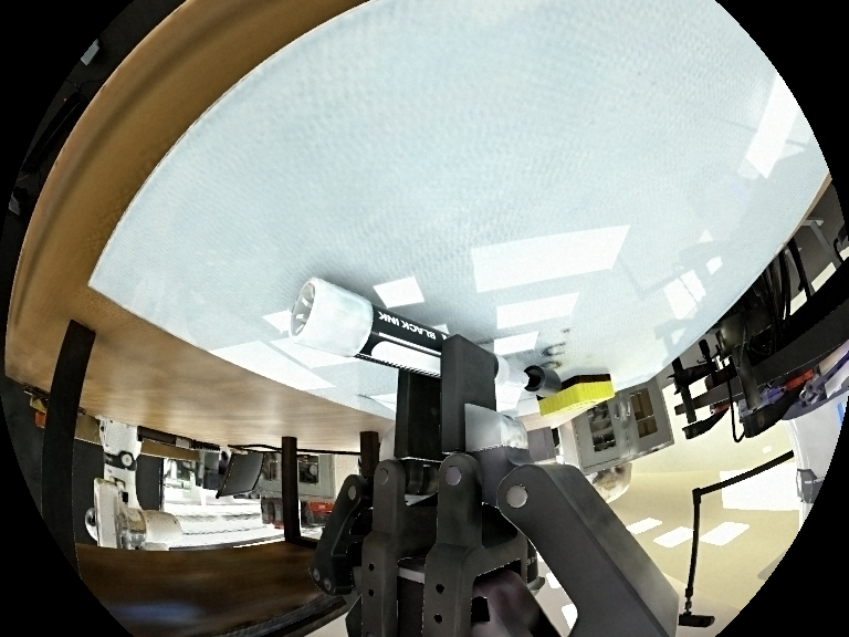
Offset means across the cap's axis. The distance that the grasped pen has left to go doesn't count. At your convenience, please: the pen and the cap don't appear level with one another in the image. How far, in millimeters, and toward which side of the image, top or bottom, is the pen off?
Toward the bottom, 2.7 mm
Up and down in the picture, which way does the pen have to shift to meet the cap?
Up
